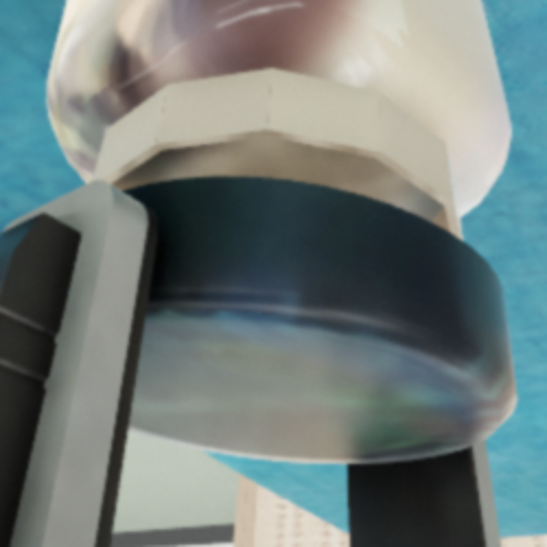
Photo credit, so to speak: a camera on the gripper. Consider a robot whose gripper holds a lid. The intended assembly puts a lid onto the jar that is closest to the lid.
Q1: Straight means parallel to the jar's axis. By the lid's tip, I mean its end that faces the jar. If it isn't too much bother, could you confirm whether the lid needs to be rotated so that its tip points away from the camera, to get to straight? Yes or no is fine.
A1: Yes
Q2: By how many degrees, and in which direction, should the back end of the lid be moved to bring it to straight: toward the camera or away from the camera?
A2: 4.1°, toward the camera
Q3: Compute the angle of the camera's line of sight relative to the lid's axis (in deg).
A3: 67.5°
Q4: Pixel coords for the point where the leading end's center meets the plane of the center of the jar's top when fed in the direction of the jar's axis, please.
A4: (270, 232)
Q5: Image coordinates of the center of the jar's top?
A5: (272, 250)
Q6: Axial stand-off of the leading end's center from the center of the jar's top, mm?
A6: 11.0 mm
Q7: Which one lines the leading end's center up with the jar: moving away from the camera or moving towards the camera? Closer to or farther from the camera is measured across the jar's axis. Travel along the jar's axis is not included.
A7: Away
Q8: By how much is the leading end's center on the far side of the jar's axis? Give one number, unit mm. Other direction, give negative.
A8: -5.2
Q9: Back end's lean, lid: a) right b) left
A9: b
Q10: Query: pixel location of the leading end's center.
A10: (265, 298)
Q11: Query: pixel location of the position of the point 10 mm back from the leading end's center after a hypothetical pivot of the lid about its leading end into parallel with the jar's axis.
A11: (261, 367)
